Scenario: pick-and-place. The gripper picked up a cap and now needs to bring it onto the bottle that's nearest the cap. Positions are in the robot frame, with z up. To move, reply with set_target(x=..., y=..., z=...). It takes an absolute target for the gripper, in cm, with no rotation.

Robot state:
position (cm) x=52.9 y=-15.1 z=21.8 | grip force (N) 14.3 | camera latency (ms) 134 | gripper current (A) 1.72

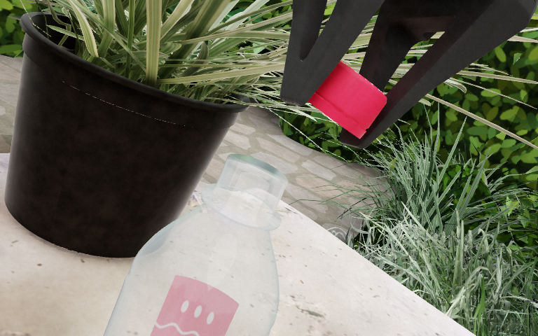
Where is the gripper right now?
x=52.9 y=-15.1 z=21.8

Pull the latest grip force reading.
14.3 N

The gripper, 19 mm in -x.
set_target(x=51.0, y=-15.1, z=21.8)
